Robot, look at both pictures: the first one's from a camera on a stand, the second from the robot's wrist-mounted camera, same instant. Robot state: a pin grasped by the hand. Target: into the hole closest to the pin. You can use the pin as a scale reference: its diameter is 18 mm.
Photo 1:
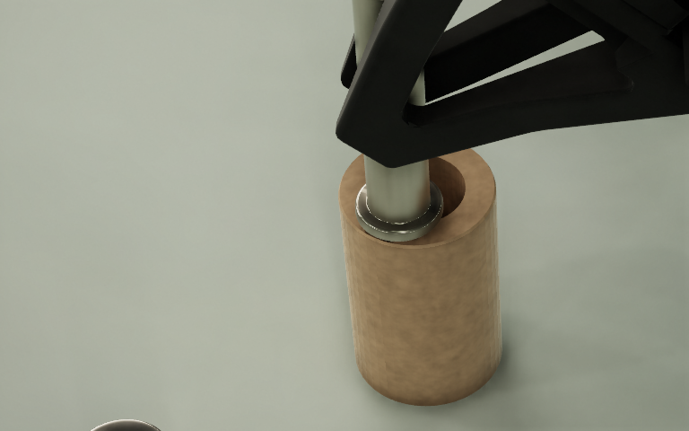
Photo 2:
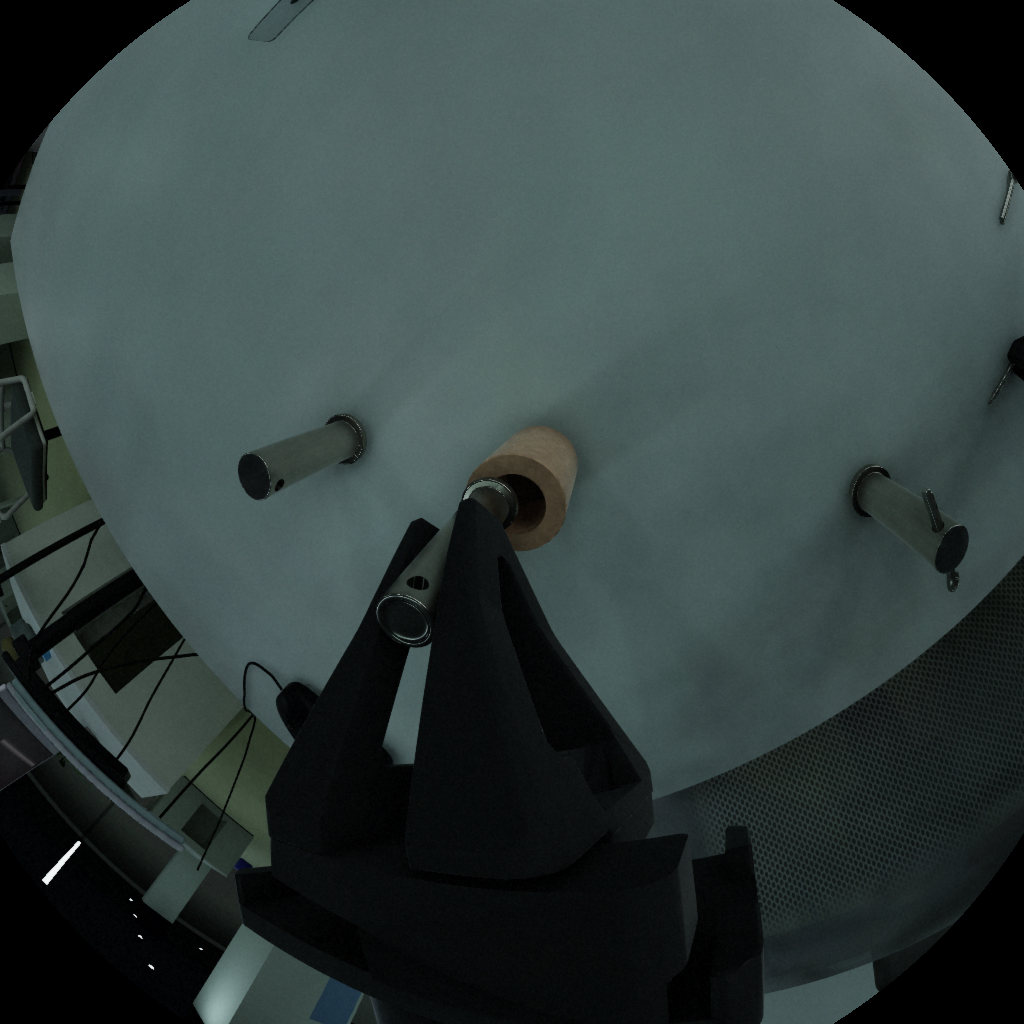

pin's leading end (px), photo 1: (399, 210)
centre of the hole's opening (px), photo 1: (416, 188)
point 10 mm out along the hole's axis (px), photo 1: (414, 154)
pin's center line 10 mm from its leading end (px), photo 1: (397, 176)
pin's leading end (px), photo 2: (490, 503)
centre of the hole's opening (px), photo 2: (513, 504)
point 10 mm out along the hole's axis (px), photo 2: (506, 516)
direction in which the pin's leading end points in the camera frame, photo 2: [0.21, -0.37, 0.90]
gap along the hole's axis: 0 mm
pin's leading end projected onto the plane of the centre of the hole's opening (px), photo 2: (491, 503)
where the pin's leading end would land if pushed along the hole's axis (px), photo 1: (399, 212)

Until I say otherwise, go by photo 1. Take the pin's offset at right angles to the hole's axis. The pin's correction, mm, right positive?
4 mm

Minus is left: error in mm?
-4 mm

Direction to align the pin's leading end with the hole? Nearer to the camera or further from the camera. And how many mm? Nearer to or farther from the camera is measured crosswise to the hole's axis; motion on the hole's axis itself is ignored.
6 mm further
